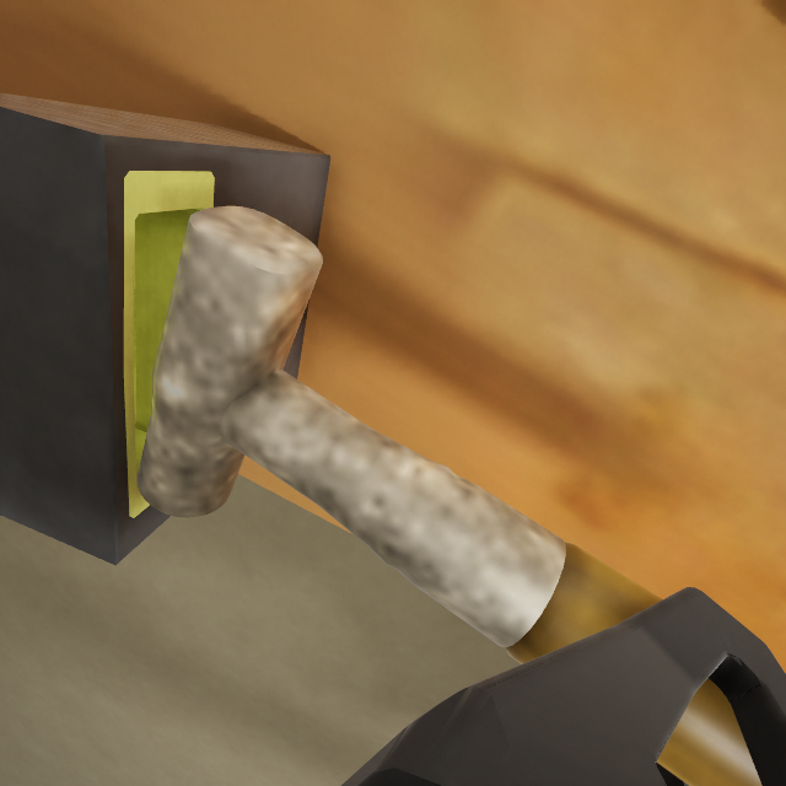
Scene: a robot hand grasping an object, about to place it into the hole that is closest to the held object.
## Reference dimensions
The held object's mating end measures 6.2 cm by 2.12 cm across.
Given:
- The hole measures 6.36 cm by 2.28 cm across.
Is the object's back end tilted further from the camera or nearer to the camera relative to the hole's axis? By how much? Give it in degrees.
further, 4°

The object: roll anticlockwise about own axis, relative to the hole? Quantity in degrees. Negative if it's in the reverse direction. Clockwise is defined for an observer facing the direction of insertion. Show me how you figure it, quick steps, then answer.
Across its leading end, its midline runs from (148, 458) to (209, 202)
Matched to the hole, that would run from (143, 461) to (215, 202)
So it's rolled about 3° anticlockwise
So: 3

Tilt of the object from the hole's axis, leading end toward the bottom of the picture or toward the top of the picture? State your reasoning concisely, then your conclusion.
Leading end at (174, 351)
50 mm back along its center line: (386, 494)
If it were straight, that would be at (414, 435)
The difference has a component of 65.7 px toward the bottom of the picture
At about 5.51 px/mm, that's 65.7 / 5.51 = 11.9 mm
Its back end leans asin(11.9 / 50) = 14° that way, so its leading end points toward the top of the picture
So: up

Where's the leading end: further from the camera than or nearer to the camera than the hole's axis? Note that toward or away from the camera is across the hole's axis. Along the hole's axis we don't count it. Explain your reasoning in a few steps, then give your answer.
Leading end at (174, 351), hole at (170, 355)
Gap along the axis ≈ 9.4 mm
Pushed straight in, it lands at (133, 337)
Its miss has a component of 41.0 px nearer to the camera
Scale that way ≈ 2.98 px/mm
Offset = 41.0 / 2.98 = 13.8 mm
So: nearer

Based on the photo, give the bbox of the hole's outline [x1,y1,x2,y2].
[131, 207, 208, 493]

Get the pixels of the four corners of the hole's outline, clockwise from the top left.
(131, 214), (208, 207), (195, 447), (135, 493)

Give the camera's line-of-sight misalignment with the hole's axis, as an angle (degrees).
57°
